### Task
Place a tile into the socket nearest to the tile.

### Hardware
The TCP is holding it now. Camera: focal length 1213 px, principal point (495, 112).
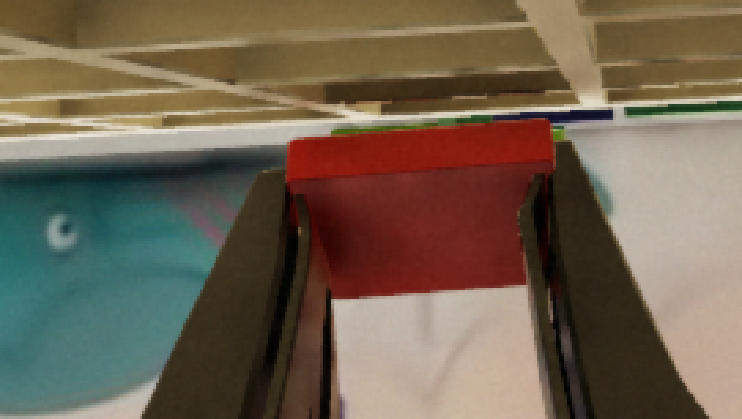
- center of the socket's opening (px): (426, 88)
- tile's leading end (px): (432, 194)
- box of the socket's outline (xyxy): [248, 69, 571, 104]
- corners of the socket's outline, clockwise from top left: (248, 87), (558, 69), (571, 89), (323, 104)
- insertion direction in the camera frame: [-0.05, -1.00, 0.05]
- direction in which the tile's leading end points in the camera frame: [-0.05, -0.82, 0.58]
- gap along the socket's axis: 10.2 mm
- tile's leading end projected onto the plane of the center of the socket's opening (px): (427, 96)
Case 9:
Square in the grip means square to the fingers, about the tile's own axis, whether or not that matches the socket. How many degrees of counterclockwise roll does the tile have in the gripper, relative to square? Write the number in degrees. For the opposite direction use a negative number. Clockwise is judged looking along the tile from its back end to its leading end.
1
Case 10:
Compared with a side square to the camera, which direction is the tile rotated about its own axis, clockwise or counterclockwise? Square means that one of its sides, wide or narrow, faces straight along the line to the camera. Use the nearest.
counterclockwise
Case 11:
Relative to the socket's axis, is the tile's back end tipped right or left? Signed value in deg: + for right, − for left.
-1
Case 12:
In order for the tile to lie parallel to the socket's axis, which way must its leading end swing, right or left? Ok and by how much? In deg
left, 1°
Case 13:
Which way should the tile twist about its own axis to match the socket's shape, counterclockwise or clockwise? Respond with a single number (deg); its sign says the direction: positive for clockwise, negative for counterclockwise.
-4
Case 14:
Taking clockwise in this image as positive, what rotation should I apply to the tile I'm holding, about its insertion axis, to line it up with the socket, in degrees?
-4°
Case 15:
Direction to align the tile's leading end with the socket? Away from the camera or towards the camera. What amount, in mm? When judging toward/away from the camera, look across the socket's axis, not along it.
Unclear from this view: probably between 14.0 mm towards and 1.0 mm away. A closer look or another angle would help.
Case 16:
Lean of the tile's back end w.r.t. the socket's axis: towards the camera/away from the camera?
towards
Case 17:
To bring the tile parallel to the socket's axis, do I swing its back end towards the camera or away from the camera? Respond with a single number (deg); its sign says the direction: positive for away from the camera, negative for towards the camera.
32
